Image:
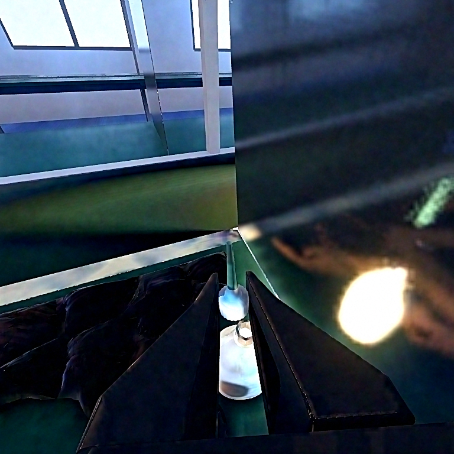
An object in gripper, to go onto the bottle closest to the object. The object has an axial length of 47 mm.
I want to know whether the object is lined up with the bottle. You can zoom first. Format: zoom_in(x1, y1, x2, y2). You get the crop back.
zoom_in(180, 250, 310, 380)
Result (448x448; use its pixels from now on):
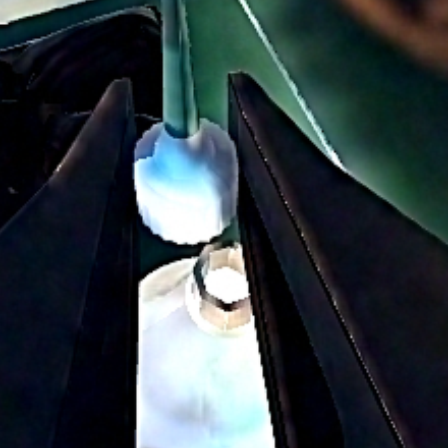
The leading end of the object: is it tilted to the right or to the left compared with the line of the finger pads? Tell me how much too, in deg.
right, 1°
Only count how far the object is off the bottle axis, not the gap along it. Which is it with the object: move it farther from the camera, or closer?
Move it closer to the camera, 1.8 mm.
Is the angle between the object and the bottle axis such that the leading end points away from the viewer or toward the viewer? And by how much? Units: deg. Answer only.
toward, 1°
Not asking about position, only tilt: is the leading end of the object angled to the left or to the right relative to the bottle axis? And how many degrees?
right, 4°
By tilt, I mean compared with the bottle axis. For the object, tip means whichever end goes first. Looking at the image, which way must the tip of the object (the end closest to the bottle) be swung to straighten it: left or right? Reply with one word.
left
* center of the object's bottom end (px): (187, 195)
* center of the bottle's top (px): (228, 274)
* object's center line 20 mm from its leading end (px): (181, 116)
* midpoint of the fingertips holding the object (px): (180, 104)
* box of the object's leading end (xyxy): [135, 150, 239, 245]
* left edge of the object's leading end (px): (136, 191)
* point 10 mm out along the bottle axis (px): (232, 245)
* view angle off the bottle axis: 25°
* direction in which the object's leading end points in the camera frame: [0.06, 0.79, 0.61]
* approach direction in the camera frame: [0.00, 0.77, 0.63]
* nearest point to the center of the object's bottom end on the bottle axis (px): (236, 212)
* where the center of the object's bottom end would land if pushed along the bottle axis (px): (184, 257)
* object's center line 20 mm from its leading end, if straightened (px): (191, 119)
